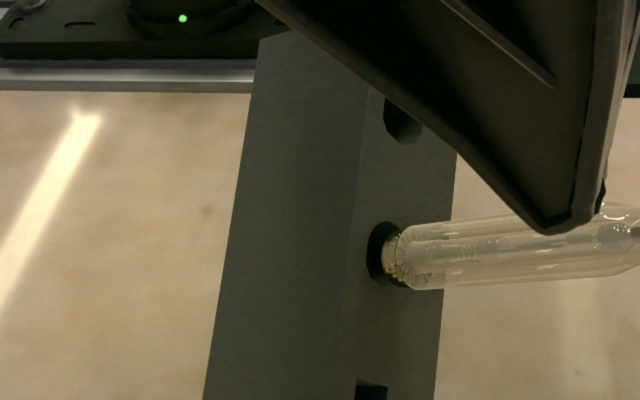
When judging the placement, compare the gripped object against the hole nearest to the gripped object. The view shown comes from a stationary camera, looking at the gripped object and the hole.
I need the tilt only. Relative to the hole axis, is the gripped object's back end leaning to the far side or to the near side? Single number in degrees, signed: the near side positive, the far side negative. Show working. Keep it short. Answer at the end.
Leading end at (395, 259)
50 mm back along its center line: (600, 239)
If it were straight, that would be at (603, 247)
The difference has a component of 2.0 px to the near side
At about 2.36 px/mm, that's 2.0 / 2.36 = 0.8 mm
Its back end leans asin(0.8 / 50) = 1° that way, so its leading end points to the far side
=> 1

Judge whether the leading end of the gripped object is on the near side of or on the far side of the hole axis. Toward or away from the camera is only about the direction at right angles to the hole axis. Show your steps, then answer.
Leading end at (395, 259), hole at (387, 255)
Gap along the axis ≈ 5.6 mm
Pushed straight in, it lands at (375, 261)
Its miss has a component of 11.7 px to the near side
Scale that way ≈ 2.69 px/mm
Offset = 11.7 / 2.69 = 4.3 mm
=> near side
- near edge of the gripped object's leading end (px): (377, 261)
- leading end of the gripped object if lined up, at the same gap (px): (406, 253)
